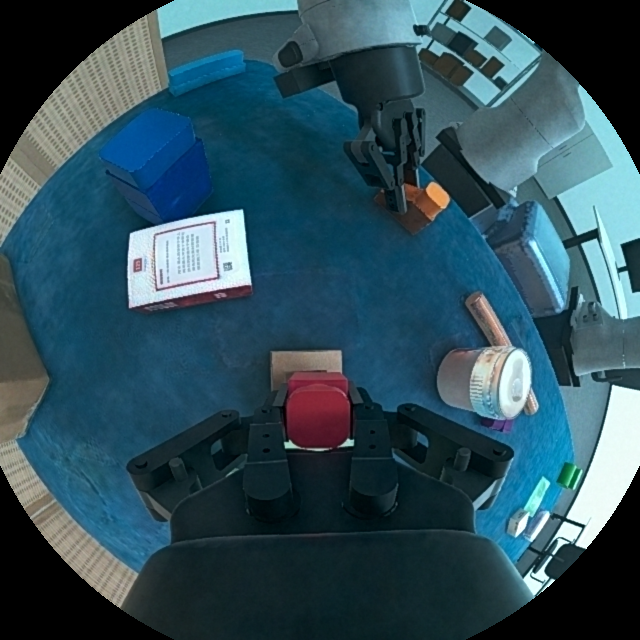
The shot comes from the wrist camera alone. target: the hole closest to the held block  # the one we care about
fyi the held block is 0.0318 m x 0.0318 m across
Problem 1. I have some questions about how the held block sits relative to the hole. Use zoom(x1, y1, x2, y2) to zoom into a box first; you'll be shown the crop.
zoom(270, 340, 420, 490)
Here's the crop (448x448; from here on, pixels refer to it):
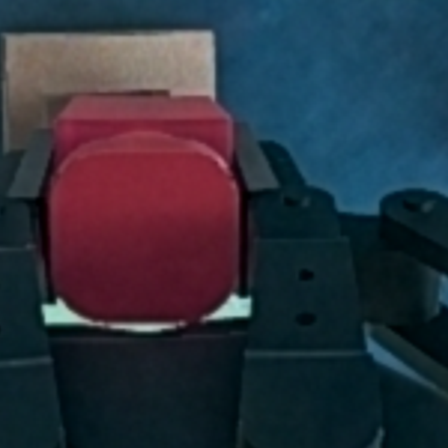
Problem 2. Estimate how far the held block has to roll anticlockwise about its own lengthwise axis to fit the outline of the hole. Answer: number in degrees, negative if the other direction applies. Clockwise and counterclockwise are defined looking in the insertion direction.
+1
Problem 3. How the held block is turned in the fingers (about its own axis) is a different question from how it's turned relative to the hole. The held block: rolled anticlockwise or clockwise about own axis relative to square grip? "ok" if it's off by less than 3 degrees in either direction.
ok
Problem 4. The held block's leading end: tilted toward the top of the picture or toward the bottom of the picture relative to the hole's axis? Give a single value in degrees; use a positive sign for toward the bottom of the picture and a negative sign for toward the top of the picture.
-1
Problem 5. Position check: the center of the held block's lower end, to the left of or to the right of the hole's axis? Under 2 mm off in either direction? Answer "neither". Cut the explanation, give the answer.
right
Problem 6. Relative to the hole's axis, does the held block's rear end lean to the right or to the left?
left
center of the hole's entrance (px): (107, 156)
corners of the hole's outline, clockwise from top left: (40, 94), (169, 89), (172, 212), (45, 222)
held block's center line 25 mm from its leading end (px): (143, 189)
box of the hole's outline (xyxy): [40, 89, 172, 222]
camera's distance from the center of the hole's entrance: 18.3 cm
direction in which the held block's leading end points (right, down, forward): [-0.01, 0.11, 0.99]
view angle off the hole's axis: 14 degrees
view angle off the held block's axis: 12 degrees
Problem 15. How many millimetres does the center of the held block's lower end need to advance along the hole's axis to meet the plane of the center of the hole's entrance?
Unclear when looking along the axis: probably 4 to 23 mm. A look from the side would settle it.
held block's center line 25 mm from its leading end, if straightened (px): (171, 187)
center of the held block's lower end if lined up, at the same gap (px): (119, 168)
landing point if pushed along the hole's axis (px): (129, 152)
